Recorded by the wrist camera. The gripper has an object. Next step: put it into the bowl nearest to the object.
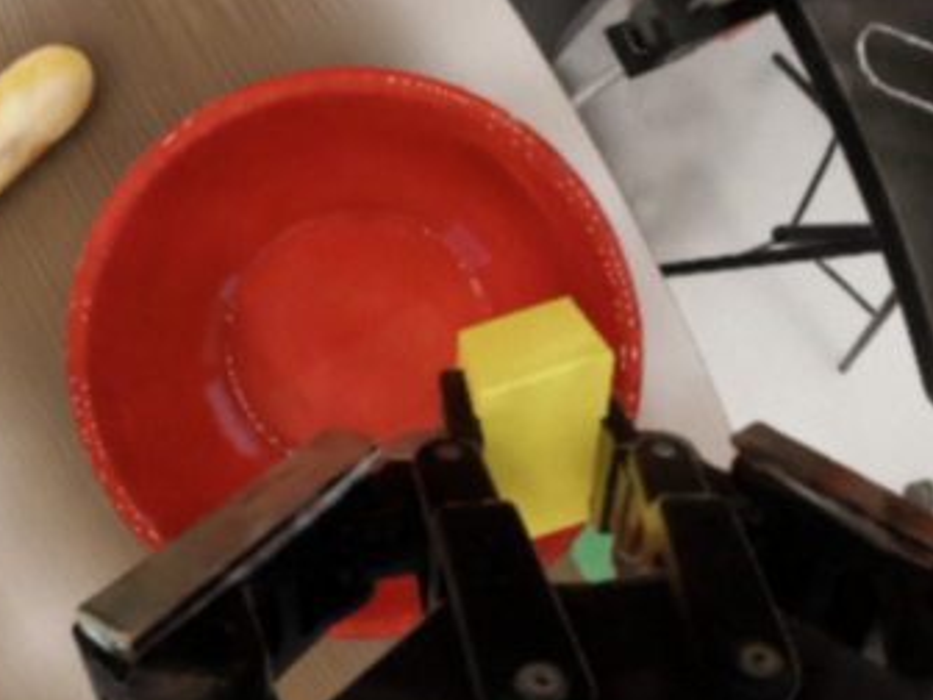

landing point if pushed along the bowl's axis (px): [504, 381]
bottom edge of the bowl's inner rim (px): [345, 623]

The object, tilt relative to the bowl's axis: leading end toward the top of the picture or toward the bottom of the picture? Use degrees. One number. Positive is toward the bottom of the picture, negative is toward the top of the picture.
-13
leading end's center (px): [509, 387]
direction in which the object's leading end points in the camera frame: [0.05, -0.34, 0.94]

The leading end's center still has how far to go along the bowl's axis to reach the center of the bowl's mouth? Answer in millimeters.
Unclear from nearly end-on: probably 0 to 18 mm. A look from the side would settle it.

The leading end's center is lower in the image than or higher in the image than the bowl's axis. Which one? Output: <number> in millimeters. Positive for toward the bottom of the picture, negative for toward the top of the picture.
2
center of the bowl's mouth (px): [344, 374]
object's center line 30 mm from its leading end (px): [528, 446]
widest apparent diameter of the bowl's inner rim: 539 px
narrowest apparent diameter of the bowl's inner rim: 527 px
